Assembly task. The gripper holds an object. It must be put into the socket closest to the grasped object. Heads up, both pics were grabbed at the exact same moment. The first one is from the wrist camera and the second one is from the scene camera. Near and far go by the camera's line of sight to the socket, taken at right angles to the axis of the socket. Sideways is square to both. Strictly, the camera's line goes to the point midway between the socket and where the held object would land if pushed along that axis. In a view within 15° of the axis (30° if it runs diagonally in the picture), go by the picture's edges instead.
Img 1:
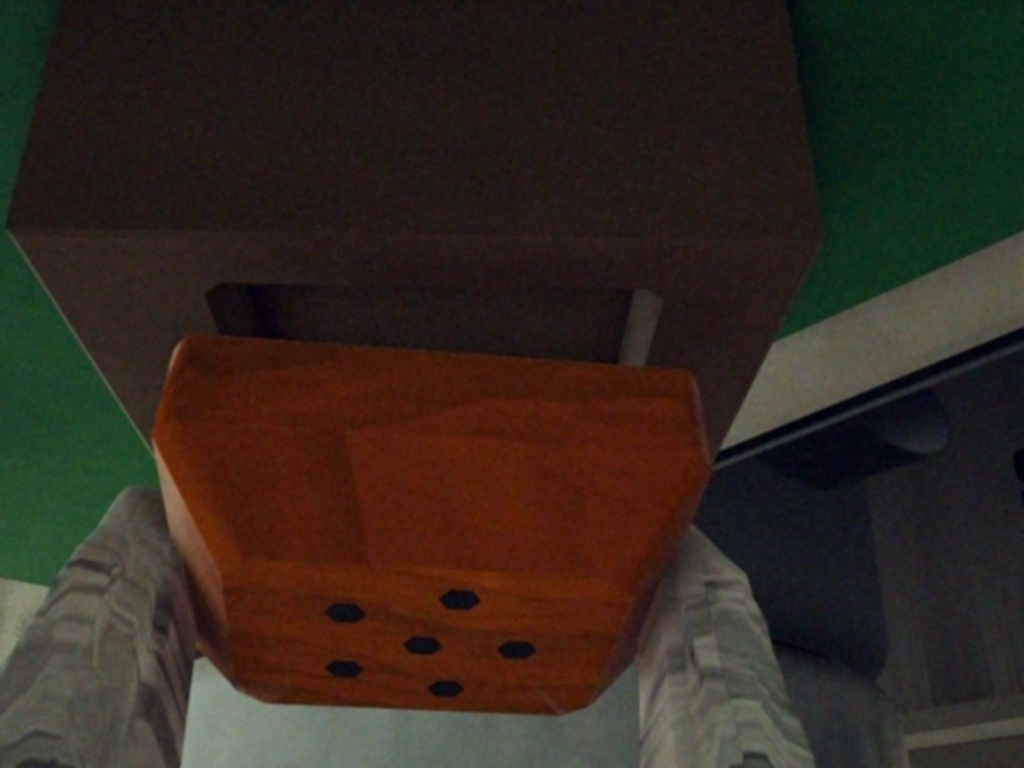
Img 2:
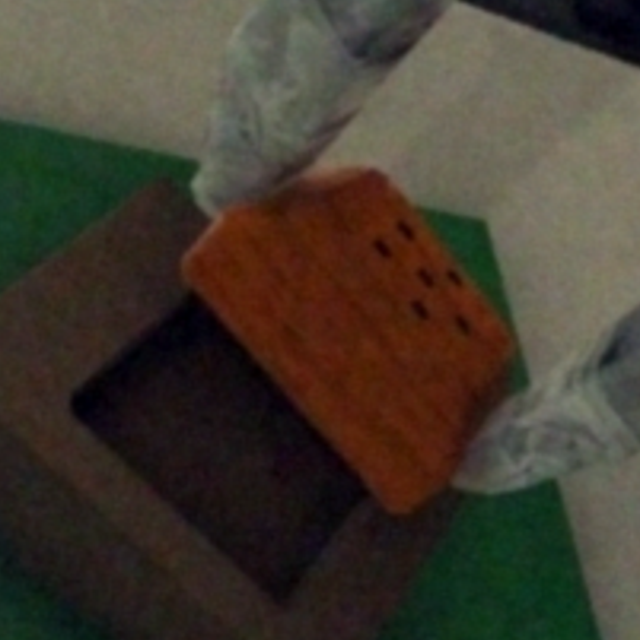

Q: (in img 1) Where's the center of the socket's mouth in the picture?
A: (439, 374)

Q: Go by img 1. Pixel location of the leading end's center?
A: (430, 466)

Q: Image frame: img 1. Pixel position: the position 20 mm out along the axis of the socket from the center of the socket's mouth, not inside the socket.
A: (434, 548)

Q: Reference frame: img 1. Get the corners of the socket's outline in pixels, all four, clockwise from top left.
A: (198, 282), (667, 289), (620, 443), (263, 440)

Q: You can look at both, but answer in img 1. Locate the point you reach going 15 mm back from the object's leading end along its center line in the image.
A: (424, 604)

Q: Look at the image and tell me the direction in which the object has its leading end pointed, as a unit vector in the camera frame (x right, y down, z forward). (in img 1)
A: [-0.01, -0.74, 0.67]

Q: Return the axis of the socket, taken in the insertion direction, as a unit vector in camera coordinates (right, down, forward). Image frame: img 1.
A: [0.00, -0.89, 0.45]

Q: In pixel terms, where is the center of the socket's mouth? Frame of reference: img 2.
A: (251, 441)

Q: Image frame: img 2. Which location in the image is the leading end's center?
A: (336, 358)

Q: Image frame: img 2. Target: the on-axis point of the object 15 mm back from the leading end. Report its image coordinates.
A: (405, 296)

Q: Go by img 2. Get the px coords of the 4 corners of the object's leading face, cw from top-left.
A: (171, 274), (288, 213), (461, 422), (391, 522)

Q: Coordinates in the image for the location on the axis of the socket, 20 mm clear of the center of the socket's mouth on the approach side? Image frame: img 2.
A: (318, 386)

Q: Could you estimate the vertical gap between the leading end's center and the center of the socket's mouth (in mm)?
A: 15 mm

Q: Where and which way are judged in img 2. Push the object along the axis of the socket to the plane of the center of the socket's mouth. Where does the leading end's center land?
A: (285, 401)

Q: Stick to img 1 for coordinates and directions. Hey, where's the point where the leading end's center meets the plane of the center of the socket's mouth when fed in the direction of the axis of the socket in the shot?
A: (435, 326)

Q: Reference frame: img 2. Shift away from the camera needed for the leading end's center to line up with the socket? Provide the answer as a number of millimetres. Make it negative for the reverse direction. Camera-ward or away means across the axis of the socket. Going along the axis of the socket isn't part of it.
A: -10

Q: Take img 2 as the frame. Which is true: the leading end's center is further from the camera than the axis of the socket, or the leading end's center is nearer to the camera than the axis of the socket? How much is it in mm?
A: further, 10 mm

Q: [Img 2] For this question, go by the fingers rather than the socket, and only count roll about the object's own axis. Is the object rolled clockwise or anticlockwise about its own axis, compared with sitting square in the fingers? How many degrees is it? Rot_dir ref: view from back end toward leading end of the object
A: clockwise, 1°

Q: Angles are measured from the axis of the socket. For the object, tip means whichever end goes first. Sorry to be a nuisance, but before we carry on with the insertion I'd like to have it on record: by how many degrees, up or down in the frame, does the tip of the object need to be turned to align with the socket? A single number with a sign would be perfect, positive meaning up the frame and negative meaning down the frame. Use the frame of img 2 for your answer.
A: +2°

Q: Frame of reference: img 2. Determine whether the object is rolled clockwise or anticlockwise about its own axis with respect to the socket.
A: clockwise

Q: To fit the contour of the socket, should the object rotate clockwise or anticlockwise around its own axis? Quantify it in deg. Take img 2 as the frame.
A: anticlockwise, 5°

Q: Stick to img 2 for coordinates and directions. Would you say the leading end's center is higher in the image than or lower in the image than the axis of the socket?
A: higher

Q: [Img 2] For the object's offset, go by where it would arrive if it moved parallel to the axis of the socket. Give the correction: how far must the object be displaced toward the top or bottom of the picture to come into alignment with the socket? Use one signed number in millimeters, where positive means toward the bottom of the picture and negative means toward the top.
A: +1 mm

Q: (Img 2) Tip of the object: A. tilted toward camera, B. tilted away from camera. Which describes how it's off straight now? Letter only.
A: A

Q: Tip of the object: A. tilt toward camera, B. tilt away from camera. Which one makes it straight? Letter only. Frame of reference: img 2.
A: B

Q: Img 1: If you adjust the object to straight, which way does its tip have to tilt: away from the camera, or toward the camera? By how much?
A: Toward the camera, 15 degrees

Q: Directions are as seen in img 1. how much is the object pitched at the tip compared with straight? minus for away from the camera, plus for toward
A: -15°
